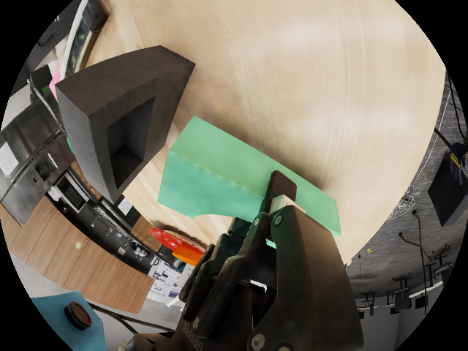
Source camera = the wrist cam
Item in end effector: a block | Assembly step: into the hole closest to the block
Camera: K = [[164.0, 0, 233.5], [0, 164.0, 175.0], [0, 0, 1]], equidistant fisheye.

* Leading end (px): (170, 164)
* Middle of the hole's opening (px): (130, 149)
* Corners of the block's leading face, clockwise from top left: (194, 114), (172, 171), (156, 202), (168, 150)
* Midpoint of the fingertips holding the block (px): (267, 189)
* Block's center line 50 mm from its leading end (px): (227, 192)
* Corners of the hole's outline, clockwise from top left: (105, 128), (155, 95), (143, 160), (117, 190)
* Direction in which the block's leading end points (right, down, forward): [-0.86, -0.44, -0.26]
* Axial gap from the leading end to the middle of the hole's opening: 3.31 cm
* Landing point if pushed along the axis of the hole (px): (138, 141)
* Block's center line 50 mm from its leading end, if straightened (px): (224, 200)
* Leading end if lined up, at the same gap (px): (163, 173)

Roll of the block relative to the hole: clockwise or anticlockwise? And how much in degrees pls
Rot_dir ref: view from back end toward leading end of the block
Clockwise, 1°

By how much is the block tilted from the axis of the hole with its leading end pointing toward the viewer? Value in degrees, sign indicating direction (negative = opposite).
2

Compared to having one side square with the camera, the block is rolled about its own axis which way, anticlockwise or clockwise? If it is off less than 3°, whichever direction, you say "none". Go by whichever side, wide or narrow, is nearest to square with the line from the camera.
Clockwise

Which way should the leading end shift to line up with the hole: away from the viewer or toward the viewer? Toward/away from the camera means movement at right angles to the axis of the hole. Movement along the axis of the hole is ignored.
Toward

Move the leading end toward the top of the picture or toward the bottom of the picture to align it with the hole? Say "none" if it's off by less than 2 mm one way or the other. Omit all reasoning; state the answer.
Down

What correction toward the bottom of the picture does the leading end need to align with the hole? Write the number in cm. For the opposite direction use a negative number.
0.90
